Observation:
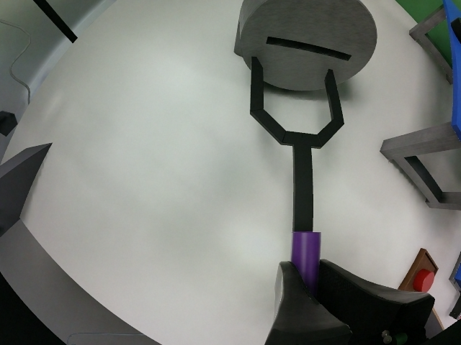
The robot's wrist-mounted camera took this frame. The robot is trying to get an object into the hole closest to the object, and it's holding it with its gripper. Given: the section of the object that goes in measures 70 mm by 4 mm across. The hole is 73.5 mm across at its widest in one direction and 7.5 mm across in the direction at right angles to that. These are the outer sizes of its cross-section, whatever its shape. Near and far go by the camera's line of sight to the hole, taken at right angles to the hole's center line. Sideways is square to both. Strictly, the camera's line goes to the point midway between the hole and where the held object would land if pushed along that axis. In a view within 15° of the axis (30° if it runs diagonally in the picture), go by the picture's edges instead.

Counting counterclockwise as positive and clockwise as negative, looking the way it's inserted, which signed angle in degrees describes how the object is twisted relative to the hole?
3°

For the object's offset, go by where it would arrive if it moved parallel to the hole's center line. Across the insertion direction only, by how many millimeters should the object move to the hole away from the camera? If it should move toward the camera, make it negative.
-9 mm

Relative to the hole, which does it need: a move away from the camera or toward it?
toward

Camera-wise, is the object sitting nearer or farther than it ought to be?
farther

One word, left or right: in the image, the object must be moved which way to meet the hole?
right

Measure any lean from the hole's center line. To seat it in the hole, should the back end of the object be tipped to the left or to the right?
right

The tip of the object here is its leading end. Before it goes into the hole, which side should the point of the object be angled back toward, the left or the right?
It should be angled back toward the left.

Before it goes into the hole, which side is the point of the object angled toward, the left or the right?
It's angled toward the right.
